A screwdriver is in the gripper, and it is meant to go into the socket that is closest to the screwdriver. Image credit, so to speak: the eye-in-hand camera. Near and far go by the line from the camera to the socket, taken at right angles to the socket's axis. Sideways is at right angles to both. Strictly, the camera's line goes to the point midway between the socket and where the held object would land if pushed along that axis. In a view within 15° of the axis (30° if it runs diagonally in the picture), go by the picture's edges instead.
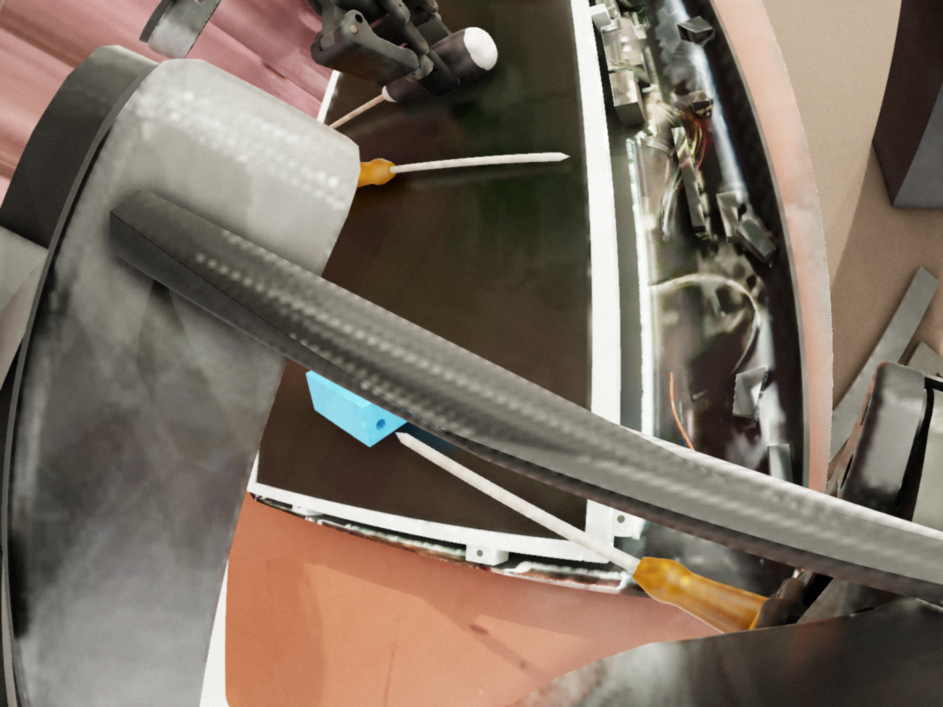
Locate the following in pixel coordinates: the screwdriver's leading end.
(395, 432)
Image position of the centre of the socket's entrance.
(380, 424)
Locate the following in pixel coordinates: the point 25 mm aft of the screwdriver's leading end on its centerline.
(434, 456)
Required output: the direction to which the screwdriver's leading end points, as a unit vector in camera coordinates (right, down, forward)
[-0.76, -0.30, 0.57]
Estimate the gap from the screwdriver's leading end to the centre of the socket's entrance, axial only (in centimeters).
0.97
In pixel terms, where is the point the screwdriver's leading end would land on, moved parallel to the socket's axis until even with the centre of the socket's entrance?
(380, 423)
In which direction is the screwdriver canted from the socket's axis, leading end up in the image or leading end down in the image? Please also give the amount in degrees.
0.9° up
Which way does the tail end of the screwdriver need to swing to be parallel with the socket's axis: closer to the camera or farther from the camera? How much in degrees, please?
1.0° farther
